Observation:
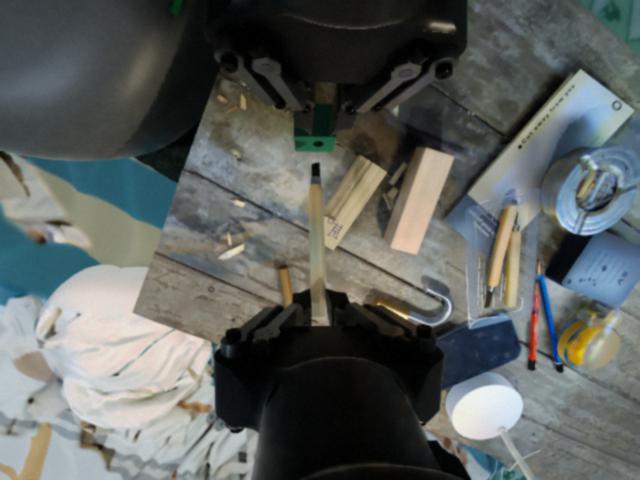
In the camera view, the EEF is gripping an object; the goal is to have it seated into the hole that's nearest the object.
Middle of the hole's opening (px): x=318, y=144
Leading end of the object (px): x=315, y=162
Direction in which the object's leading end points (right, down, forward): [-0.02, -0.98, 0.19]
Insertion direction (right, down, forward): [-0.01, -0.98, 0.19]
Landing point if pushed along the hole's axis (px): x=315, y=142
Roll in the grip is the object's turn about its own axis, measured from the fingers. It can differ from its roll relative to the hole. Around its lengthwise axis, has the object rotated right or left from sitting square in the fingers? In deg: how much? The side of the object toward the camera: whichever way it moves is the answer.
Can't tell exactly from this view: somewhere between 61° left and 15° left. A closer look or another angle would help.
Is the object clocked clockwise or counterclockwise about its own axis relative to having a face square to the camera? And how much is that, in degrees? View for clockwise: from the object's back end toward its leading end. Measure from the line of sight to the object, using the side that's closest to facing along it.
Unclear from this view: probably between 14° counterclockwise and 60° counterclockwise. A closer look or another angle would help.
